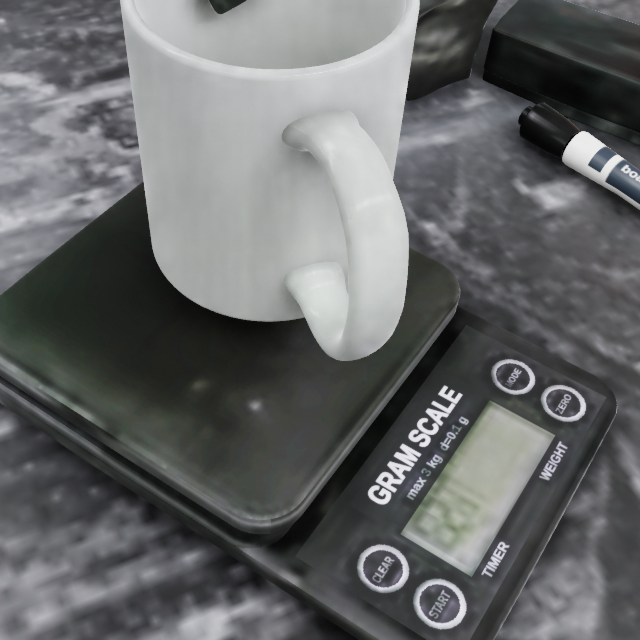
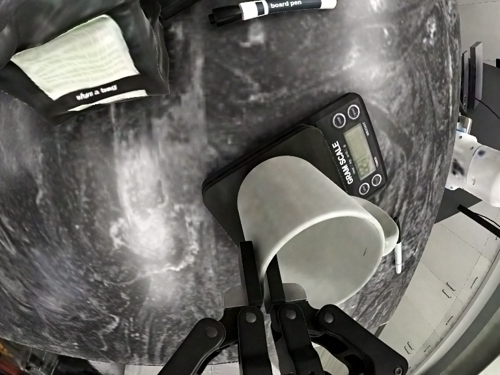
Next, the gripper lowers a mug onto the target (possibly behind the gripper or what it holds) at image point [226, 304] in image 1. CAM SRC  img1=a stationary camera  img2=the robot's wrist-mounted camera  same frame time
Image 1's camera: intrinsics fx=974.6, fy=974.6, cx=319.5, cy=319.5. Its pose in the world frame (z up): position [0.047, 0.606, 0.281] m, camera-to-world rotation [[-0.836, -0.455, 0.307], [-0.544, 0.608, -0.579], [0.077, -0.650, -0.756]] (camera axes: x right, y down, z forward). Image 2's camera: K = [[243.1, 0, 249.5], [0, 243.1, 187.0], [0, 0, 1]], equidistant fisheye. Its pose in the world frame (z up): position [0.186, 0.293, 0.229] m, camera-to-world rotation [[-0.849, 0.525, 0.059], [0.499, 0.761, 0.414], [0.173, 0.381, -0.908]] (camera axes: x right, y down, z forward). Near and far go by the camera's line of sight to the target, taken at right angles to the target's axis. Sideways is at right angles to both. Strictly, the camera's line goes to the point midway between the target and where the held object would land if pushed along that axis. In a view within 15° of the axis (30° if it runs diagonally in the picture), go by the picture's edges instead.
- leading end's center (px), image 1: x=267, y=237
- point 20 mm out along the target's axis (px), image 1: x=227, y=263
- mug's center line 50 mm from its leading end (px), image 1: x=269, y=121
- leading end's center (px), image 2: x=281, y=198
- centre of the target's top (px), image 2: x=288, y=210
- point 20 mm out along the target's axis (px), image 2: x=295, y=220
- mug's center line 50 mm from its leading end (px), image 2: x=300, y=229
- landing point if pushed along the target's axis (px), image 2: x=277, y=192
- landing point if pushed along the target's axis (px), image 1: x=266, y=263
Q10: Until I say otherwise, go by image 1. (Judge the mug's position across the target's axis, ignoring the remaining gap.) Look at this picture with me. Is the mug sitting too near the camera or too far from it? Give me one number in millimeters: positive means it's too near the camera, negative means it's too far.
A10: -19.8 mm
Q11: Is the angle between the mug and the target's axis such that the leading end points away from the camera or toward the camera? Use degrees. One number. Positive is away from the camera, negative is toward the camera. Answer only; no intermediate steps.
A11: 0
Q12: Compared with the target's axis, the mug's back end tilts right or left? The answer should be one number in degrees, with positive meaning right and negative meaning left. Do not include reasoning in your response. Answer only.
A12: -2
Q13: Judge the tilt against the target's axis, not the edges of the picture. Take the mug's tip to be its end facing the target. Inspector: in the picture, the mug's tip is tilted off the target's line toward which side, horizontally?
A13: Right
